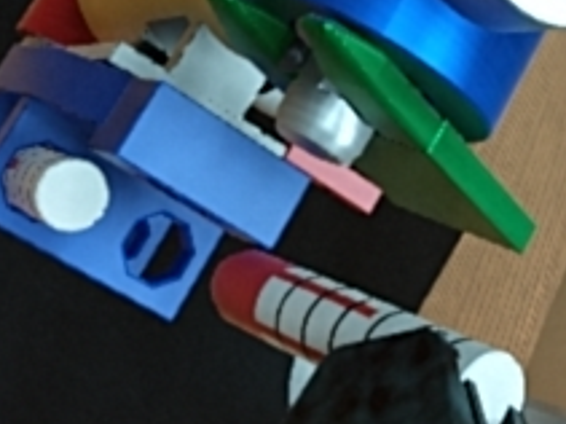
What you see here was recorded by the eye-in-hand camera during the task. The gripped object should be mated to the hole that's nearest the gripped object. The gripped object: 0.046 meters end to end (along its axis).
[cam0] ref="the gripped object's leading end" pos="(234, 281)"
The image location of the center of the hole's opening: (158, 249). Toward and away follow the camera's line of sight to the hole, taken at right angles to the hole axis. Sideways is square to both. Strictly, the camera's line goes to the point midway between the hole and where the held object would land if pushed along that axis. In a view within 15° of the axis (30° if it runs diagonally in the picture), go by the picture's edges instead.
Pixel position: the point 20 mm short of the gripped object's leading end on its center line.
(329, 325)
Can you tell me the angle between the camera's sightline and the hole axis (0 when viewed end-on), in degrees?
20
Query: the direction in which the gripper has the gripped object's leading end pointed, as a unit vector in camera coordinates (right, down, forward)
[-0.63, -0.11, 0.77]
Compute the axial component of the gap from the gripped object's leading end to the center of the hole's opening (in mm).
35
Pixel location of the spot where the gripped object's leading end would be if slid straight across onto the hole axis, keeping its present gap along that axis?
(246, 288)
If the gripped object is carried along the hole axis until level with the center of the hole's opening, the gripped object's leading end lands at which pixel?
(147, 243)
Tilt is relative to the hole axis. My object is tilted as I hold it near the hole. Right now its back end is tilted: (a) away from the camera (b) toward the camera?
a
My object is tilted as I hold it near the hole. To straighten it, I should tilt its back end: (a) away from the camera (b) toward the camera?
b
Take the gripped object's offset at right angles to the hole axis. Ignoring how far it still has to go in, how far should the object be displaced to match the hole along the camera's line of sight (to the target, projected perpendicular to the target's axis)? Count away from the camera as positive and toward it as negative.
+2 mm
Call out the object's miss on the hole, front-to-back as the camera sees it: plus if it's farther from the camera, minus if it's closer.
-2 mm
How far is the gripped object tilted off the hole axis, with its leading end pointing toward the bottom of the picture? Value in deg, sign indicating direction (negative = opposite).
-1
